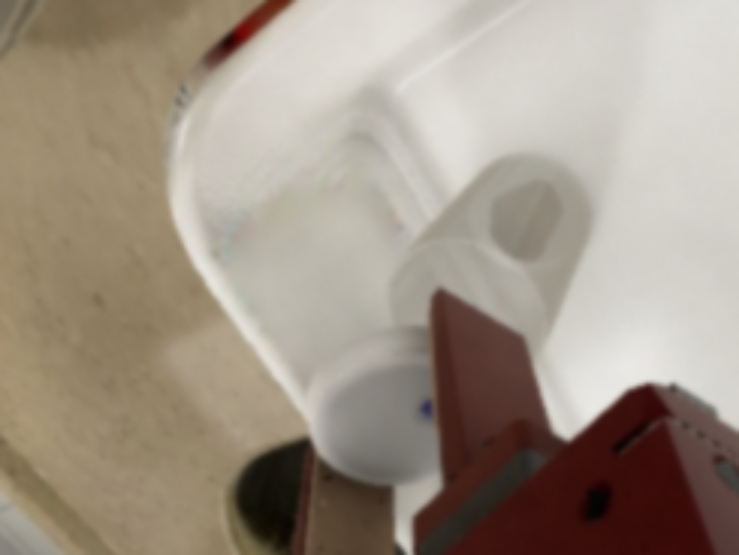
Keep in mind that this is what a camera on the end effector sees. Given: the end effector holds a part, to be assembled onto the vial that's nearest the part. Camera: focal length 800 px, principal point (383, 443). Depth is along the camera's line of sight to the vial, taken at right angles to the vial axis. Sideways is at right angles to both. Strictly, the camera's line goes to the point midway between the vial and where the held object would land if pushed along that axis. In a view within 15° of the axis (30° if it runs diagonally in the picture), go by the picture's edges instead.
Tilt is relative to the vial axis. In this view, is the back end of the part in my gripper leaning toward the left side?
No

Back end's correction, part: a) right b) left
b

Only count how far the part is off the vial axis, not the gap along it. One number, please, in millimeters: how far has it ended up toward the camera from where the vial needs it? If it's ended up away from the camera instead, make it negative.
-16 mm

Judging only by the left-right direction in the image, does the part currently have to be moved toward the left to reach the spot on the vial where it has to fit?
No
